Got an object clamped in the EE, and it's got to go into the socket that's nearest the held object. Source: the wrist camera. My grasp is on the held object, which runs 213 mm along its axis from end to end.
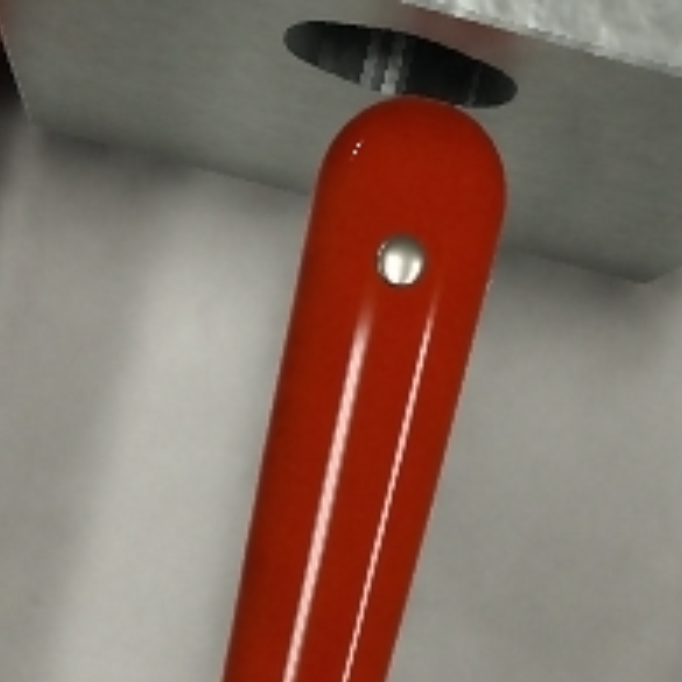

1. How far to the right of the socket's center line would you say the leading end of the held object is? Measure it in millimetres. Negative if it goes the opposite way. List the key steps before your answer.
Leading end at [431, 102], socket at [399, 66]
Gap along the axis ≈ 2.5 mm
Pushed straight in, it lands at [438, 75]
Its miss has a component of 39.5 px right
Scale that way ≈ 10.34 px/mm
Offset = 39.5 / 10.34 = 3.8 mm
Answer: 3.8
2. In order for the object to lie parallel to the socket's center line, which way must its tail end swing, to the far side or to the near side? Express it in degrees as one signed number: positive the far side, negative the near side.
4
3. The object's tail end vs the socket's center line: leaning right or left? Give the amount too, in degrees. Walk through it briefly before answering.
Leading end at [431, 102]
50 mm back along its center line: [317, 608]
If it were straight, that would be at [305, 605]
The difference has a component of 11.5 px right
At about 9.82 px/mm, that's 11.5 / 9.82 = 1.2 mm
Its tail end leans asin(1.2 / 50) = 1° that way, so its leading end points left
Answer: 1 degree right
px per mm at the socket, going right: 10.3
